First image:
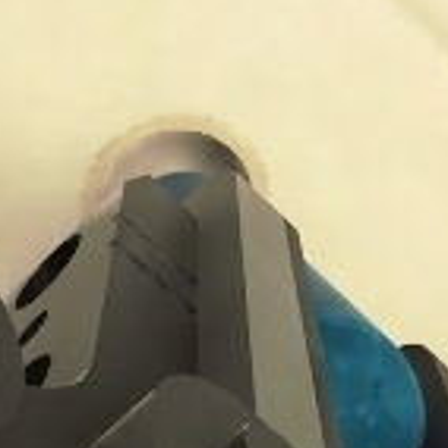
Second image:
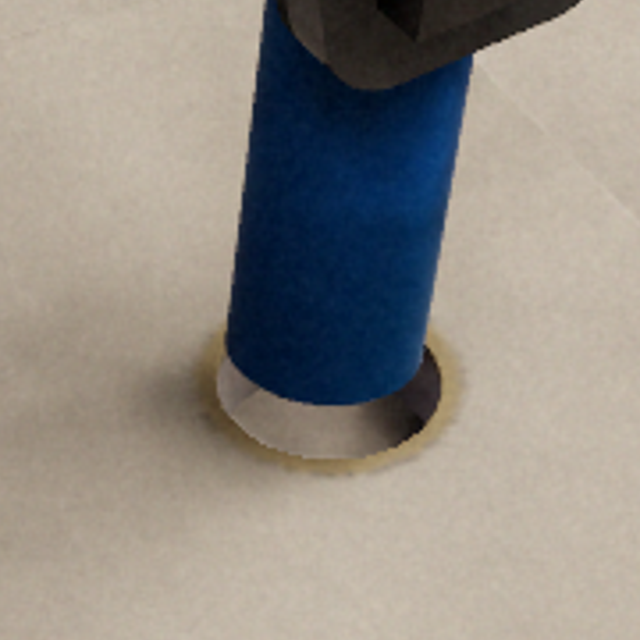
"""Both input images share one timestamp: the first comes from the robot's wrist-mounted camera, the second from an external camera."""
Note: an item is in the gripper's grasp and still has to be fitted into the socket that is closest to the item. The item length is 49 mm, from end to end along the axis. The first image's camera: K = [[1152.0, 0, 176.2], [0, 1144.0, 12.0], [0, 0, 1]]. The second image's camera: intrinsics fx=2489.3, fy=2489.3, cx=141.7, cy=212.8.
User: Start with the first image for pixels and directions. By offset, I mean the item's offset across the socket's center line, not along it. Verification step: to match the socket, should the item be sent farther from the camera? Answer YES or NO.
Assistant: NO
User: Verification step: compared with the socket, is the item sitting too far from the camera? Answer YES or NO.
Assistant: YES
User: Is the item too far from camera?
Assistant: Yes
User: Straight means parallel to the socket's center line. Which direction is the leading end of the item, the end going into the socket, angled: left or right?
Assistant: left
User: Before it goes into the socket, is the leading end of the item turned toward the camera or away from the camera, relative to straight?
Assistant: away
